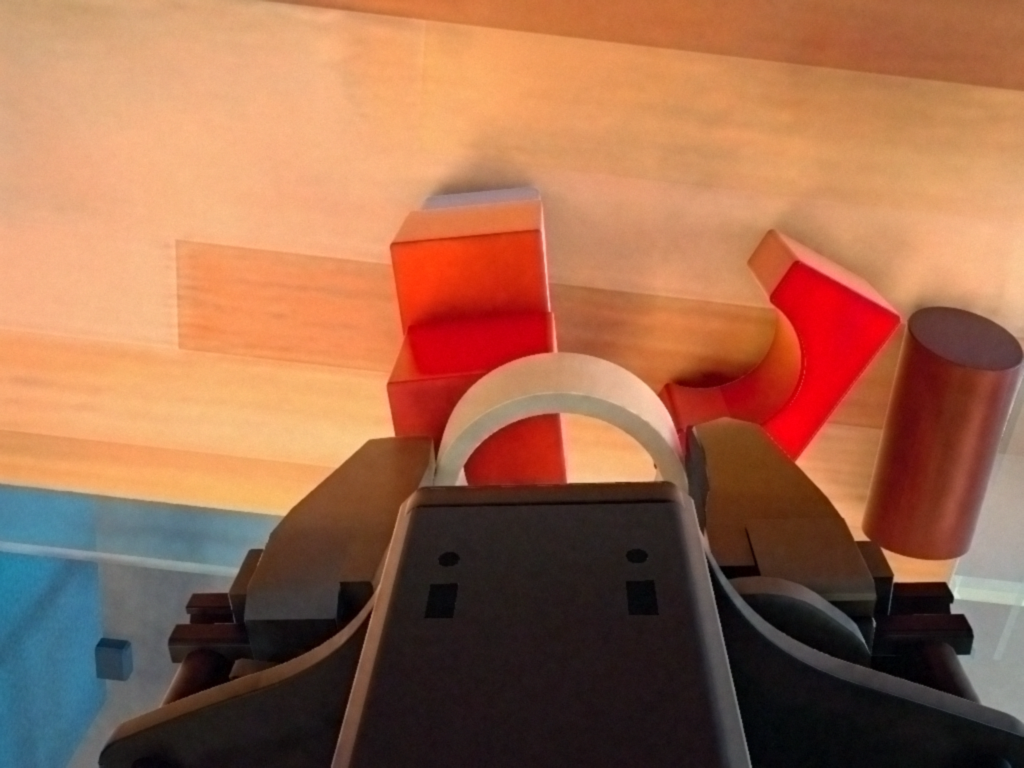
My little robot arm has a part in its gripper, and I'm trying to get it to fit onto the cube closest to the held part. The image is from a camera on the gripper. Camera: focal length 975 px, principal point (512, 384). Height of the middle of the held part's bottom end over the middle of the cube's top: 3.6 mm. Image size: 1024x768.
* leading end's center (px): (559, 460)
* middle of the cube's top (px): (479, 452)
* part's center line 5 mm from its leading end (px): (559, 475)
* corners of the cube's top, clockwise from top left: (383, 383), (555, 367), (570, 517), (410, 530)
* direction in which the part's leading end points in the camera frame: [0.04, -0.43, 0.90]
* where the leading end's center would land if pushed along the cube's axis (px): (559, 450)

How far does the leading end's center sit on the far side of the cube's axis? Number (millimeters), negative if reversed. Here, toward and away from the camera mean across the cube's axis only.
-1.3

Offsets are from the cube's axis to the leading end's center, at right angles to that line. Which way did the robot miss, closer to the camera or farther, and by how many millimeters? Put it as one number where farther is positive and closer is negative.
-1.3 mm

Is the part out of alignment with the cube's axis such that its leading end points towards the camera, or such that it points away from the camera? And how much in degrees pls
towards, 2 deg

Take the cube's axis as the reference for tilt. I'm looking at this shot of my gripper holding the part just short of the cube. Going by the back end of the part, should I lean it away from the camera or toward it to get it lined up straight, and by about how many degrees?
Toward the camera, 2°
